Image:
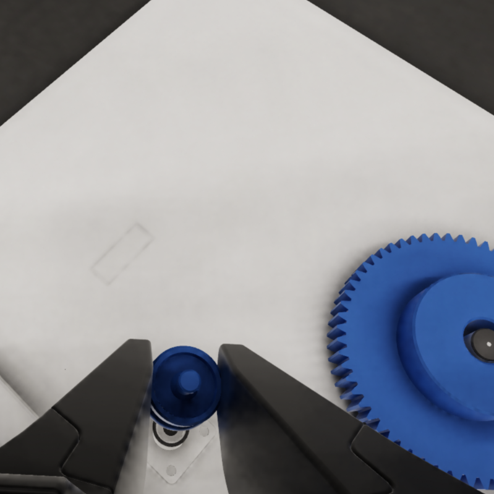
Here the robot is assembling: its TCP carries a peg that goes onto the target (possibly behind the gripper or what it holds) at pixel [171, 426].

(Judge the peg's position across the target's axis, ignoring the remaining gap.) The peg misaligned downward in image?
No
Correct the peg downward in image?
Yes
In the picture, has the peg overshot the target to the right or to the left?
It has overshot to the right.
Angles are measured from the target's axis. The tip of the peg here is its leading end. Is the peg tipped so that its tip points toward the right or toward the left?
Its tip points toward the left.
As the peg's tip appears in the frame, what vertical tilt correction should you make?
Tip tilted down
